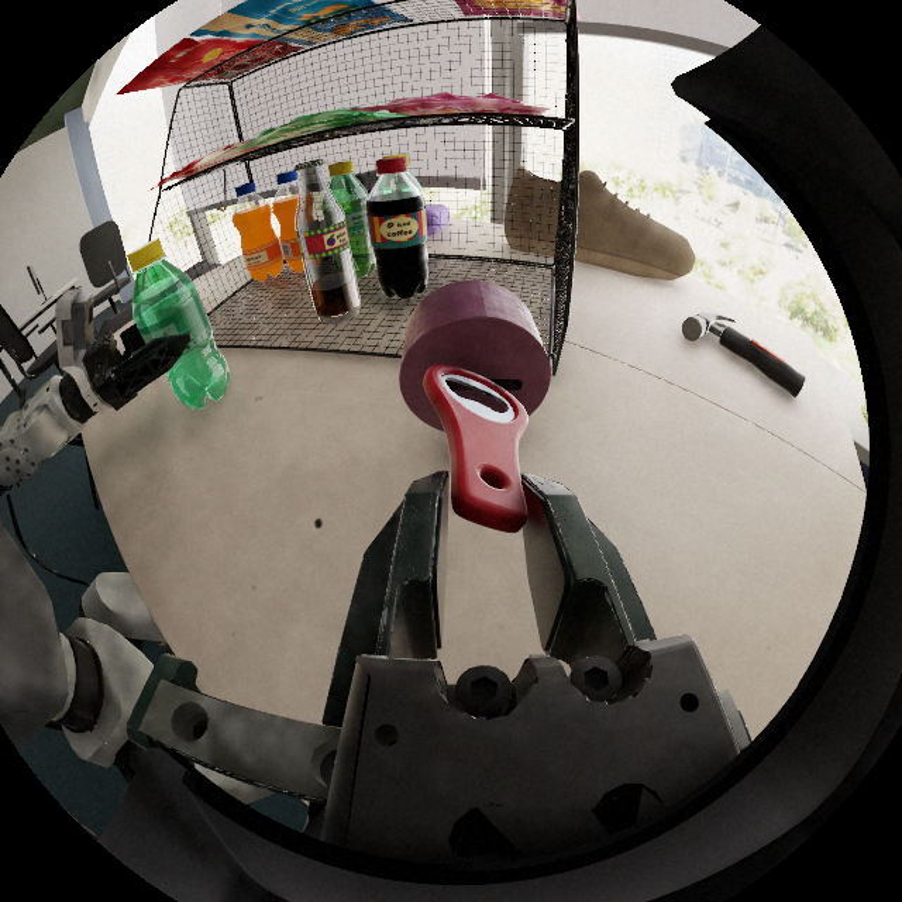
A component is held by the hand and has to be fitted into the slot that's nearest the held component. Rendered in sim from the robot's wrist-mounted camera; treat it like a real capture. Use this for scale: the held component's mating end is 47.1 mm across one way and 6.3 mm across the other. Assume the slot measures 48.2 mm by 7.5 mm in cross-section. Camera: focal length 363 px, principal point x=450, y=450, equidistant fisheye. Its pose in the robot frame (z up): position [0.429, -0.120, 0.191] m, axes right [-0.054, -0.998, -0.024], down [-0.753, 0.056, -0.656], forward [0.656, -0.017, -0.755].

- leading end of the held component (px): x=474, y=377
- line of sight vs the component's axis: 21 deg
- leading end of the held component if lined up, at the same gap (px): x=477, y=394
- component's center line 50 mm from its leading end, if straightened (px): x=482, y=458
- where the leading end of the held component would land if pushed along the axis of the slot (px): x=473, y=367

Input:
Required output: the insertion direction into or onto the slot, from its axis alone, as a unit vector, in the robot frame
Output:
[1.00, -0.04, 0.00]

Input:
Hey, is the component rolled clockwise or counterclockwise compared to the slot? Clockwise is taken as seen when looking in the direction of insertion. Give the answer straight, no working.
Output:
clockwise

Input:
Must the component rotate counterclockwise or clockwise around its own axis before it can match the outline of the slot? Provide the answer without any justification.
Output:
counterclockwise

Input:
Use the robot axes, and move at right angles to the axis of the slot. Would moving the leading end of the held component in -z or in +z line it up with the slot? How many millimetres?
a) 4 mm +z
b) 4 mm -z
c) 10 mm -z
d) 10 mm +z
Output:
c

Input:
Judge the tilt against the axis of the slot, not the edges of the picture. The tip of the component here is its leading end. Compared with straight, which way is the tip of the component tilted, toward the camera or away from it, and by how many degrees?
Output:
Away from the camera, 17°

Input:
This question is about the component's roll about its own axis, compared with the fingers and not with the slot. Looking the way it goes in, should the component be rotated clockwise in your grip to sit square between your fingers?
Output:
No

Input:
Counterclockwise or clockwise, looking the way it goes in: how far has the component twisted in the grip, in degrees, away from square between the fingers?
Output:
clockwise, 25 degrees

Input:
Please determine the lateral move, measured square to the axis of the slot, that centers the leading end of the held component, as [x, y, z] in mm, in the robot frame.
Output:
[-0.1, -1.6, -10.5]

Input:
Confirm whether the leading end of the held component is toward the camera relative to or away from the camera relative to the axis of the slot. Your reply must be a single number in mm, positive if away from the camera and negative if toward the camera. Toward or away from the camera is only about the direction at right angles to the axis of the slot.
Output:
-11

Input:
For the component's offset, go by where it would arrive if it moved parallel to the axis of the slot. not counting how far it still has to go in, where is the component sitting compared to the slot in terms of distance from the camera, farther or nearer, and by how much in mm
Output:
nearer, 11 mm
